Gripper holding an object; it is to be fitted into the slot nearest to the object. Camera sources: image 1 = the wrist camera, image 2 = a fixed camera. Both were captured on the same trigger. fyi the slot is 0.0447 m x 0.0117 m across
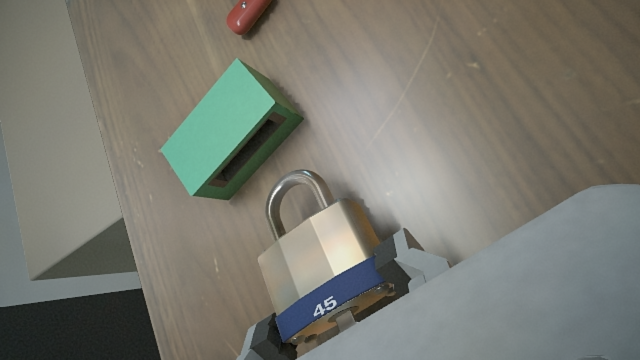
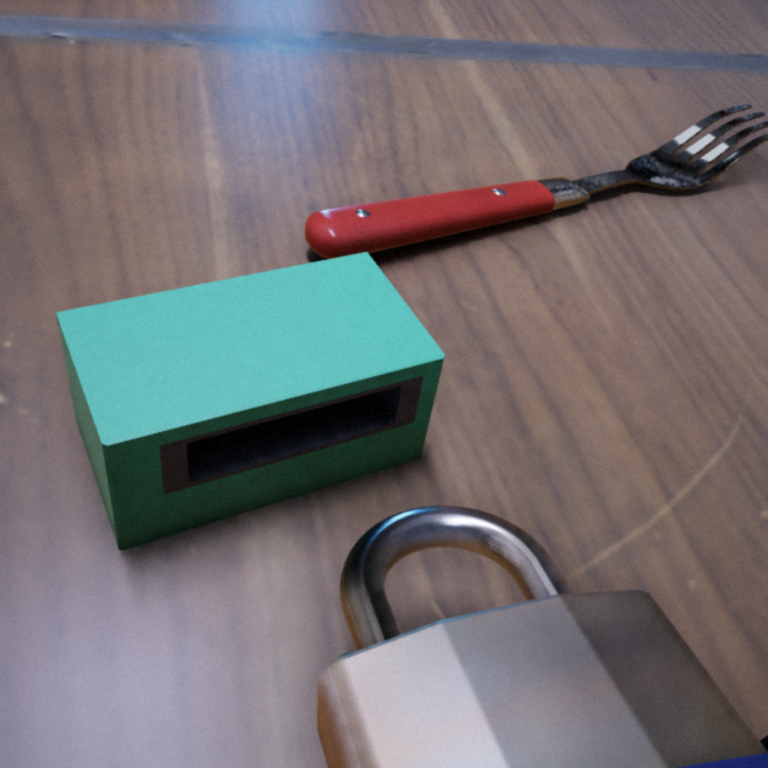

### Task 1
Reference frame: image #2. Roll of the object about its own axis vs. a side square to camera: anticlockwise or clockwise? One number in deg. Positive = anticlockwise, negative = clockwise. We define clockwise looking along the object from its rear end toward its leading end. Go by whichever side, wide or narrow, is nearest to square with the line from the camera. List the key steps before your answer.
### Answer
Across its leading end, its midline runs from (376, 521) to (453, 507)
Square to the camera, that would run from (378, 533) to (451, 495)
So it's rolled about 23° clockwise
So: -23
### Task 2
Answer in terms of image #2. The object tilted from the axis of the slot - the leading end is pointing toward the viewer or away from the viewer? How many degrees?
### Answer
14° away
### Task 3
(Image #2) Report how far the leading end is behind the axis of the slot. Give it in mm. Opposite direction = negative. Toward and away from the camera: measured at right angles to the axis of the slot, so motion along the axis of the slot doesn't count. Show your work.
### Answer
Image #2: leading end at (415, 514), slot at (298, 433)
Image #1: leading end at (284, 176), slot at (247, 151)
Let g be the gap along the axis, d the offset away from image #2's camera, and s the offset to the right in image #2
s ≈ 11.1 mm
In image #2 it looks 22.5 mm out along the axis: 0.8 g + 0.6 d - 0.02 s = 22.5
In image #1 it looks 6.8 mm across the axis (right is positive): 0.7 d + 0.72 s = 6.8
Solving: g = 29.7 mm, d = -1.7 mm
So: -1.7
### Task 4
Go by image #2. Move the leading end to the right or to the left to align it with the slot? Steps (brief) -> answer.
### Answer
Leading end at (415, 514), slot at (298, 433)
Gap along the axis ≈ 29.8 mm
Pushed straight in, it lands at (344, 400)
Its miss has a component of 56.7 px to the right
Scale that way ≈ 5.09 px/mm
Offset = 56.7 / 5.09 = 11.1 mm
So: left
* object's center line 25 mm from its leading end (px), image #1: (302, 218)
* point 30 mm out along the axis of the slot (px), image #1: (278, 191)
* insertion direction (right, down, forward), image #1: [-0.59, -0.71, 0.38]
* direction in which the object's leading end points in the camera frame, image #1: [-0.38, -0.78, 0.50]
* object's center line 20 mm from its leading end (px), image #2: (457, 598)
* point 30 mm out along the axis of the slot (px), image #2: (363, 551)
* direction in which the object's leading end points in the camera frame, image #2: [-0.30, -0.54, 0.78]
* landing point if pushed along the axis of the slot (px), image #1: (252, 136)
